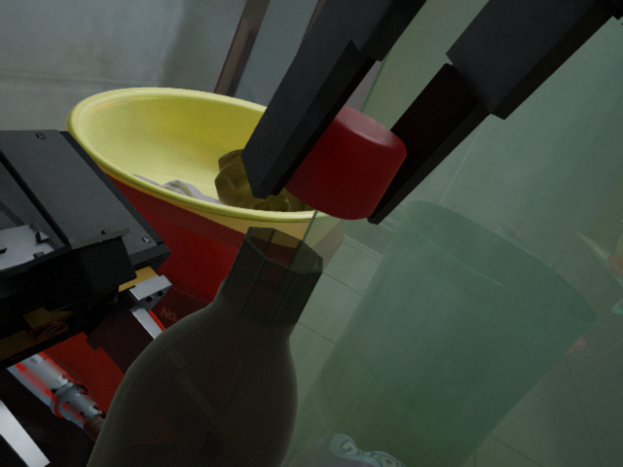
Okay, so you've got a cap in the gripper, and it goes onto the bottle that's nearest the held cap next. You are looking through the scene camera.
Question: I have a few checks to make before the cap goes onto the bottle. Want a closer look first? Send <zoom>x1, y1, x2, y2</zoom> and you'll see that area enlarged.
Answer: <zoom>160, 60, 400, 300</zoom>
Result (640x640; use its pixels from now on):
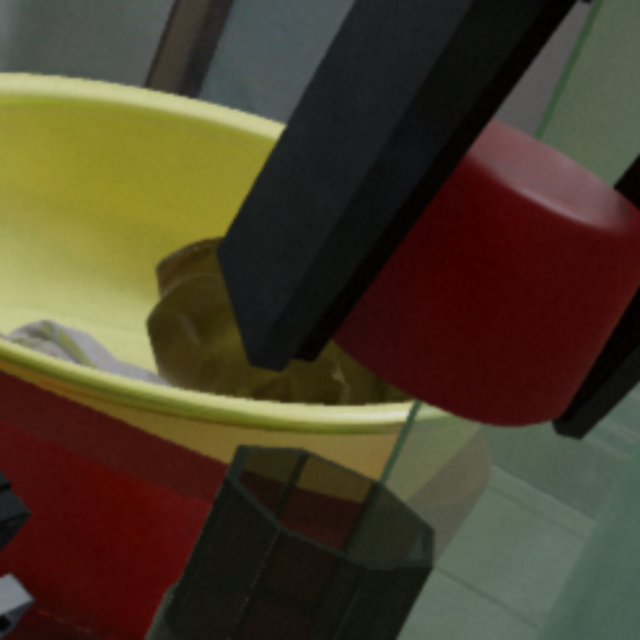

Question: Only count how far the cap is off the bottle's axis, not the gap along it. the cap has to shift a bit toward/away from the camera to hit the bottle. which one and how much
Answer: toward, 1.9 mm

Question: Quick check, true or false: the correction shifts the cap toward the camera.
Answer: True

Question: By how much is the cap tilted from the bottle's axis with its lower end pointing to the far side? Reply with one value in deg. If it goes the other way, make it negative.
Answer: 3

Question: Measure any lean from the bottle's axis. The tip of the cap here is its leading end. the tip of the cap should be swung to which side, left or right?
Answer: right

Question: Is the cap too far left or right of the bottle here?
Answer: right
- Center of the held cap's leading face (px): (426, 352)
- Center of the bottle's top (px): (334, 503)
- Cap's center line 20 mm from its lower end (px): (516, 185)
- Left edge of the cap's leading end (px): (299, 284)
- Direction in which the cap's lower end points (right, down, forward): [-0.44, 0.80, 0.40]
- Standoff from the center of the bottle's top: 19.5 mm
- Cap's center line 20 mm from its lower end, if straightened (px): (509, 179)
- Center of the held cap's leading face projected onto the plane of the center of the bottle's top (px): (353, 505)
